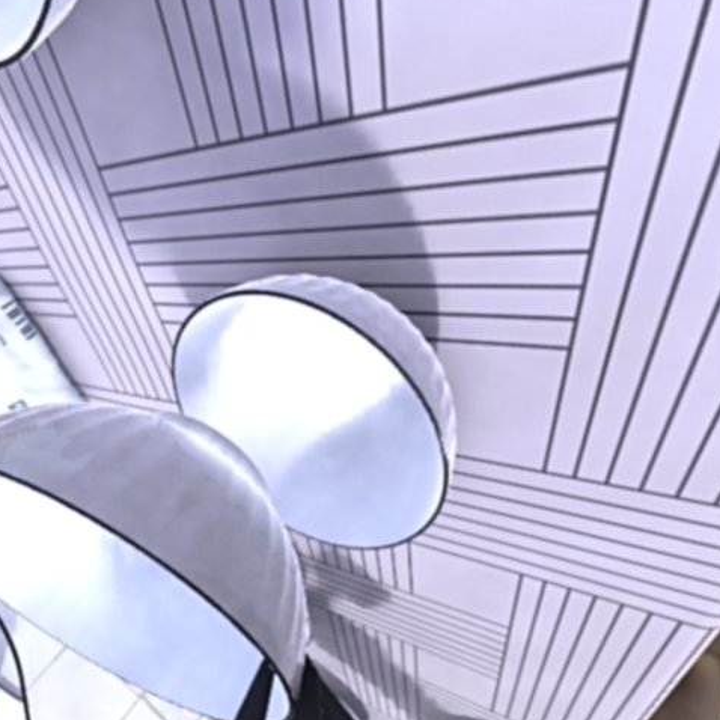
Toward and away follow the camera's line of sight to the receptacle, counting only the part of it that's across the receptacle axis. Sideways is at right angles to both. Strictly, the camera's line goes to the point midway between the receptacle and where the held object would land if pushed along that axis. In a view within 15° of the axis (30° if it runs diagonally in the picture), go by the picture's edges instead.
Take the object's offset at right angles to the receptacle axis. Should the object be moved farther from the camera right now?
Yes

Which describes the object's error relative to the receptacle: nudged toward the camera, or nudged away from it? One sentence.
It's nudged toward the camera.

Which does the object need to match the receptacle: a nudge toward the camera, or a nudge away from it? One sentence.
It needs a nudge away from the camera.

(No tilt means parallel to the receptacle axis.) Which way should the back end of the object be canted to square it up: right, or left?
It should be canted left.

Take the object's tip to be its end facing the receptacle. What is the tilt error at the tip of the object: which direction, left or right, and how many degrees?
Left, 6°

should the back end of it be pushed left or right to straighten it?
left

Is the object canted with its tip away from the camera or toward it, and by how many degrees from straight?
Tip away from the camera, 6°

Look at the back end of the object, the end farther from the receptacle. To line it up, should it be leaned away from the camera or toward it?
Away

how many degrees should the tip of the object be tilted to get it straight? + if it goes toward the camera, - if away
+6°

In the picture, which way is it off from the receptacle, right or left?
left
